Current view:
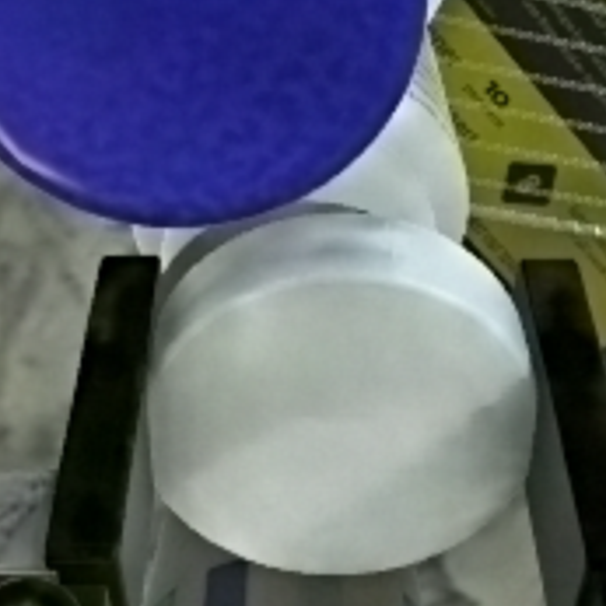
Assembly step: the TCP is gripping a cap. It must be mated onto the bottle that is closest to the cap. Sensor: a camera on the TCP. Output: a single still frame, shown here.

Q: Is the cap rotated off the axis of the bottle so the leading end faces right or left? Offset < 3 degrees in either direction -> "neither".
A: neither
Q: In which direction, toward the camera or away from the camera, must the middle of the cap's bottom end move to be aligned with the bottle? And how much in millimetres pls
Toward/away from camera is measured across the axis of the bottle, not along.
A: away, 3.5 mm
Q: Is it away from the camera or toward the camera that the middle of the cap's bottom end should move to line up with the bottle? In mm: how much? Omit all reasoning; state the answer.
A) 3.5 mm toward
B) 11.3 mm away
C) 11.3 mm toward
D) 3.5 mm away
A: D
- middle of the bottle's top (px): [301, 325]
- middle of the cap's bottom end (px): [337, 365]
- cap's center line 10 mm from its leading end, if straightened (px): [341, 429]
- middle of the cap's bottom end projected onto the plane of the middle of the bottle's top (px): [333, 303]
